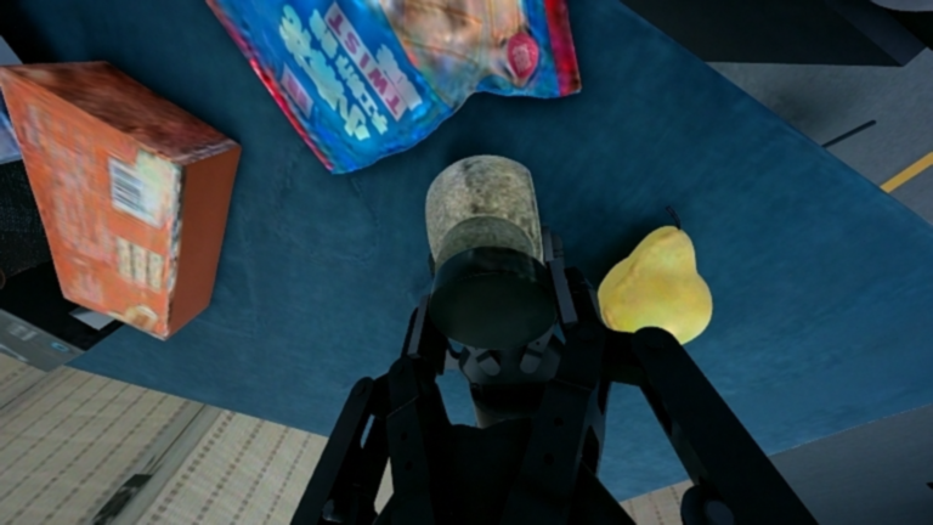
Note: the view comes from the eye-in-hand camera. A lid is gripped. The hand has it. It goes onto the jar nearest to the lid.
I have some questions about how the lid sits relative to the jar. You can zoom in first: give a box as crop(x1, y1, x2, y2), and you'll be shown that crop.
crop(380, 210, 590, 420)
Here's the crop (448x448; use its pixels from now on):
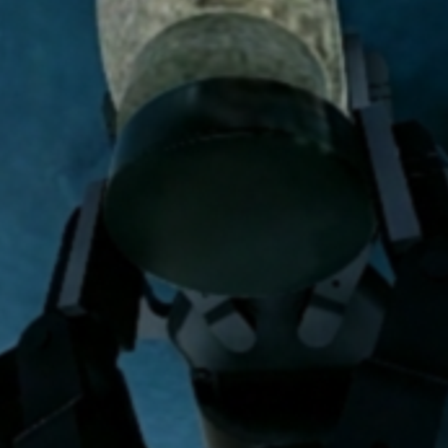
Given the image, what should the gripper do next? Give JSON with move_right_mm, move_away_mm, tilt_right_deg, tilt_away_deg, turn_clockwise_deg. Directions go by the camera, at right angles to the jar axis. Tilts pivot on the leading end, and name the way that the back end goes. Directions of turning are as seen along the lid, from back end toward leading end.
{"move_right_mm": -3.8, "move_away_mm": -2.9, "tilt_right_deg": -1, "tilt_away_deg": -6, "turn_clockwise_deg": 0}
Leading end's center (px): (237, 168)
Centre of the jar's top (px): (223, 139)
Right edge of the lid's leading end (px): (363, 172)
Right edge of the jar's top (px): (334, 144)
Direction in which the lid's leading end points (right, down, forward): [0.07, -0.68, 0.73]
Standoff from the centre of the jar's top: 0.007 m
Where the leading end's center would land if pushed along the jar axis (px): (237, 149)
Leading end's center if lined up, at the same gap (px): (222, 158)
